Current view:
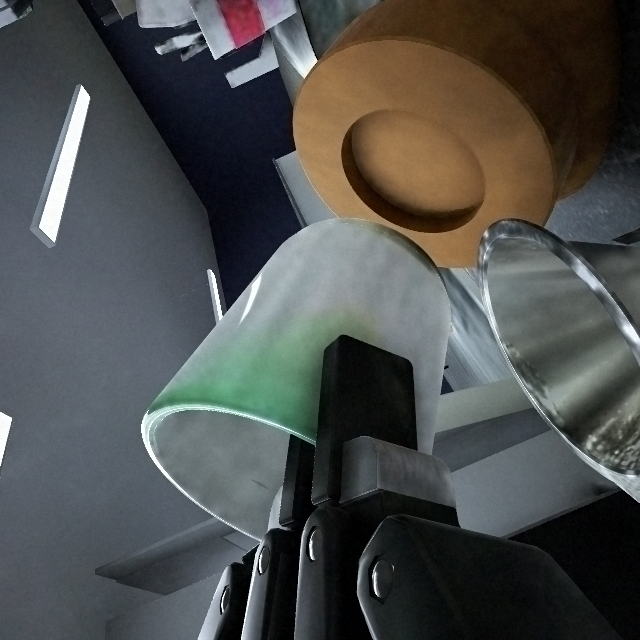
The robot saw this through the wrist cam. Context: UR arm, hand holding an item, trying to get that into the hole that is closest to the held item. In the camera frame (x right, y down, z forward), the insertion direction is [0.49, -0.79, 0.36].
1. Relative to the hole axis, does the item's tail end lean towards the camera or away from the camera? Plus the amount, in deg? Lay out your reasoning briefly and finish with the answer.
If it were straight, the item would be seen about 64° from end-on
It's seen about 42° from end-on
Its tail end leans 64 - 42 = 22° towards the camera, so its leading end points away from the camera
Final answer: Towards, 22°

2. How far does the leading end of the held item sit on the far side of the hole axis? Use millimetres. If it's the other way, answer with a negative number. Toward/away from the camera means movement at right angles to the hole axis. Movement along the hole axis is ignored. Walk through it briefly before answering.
Leading end at (358, 295), hole at (408, 178)
Gap along the axis ≈ 82.5 mm
Pushed straight in, it lands at (437, 162)
Its miss has a component of 28.2 px towards the camera
Scale that way ≈ 1.48 px/mm
Offset = 28.2 / 1.48 = 19.1 mm
Final answer: -19.1

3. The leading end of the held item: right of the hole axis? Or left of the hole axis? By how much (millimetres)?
Right, 8.2 mm
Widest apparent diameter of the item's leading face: 177 px
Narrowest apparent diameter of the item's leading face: 133 px
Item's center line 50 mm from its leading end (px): (317, 385)
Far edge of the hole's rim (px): (385, 219)
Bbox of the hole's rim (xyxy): [341, 108, 485, 233]
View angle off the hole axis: 48°
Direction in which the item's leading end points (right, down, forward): [0.34, -0.64, 0.69]
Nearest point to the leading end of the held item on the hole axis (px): (332, 301)
